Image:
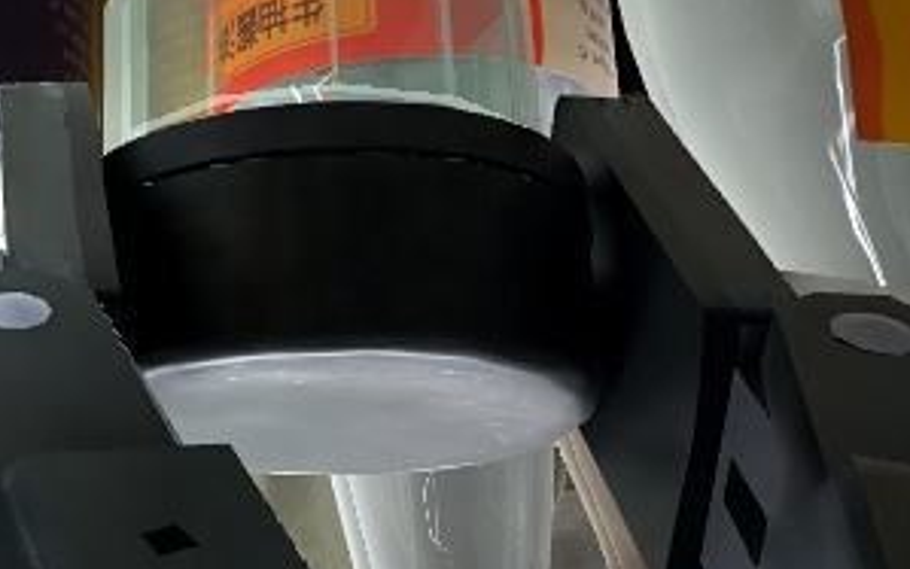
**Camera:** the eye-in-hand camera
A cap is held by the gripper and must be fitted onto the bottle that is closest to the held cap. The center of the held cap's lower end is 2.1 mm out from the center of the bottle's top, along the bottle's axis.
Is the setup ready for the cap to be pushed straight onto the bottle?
Yes. It's lined up and straight, so slide it straight on.
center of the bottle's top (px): (321, 170)
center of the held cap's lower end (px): (323, 195)
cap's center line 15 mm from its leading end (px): (333, 379)
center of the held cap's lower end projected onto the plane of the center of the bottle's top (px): (322, 170)
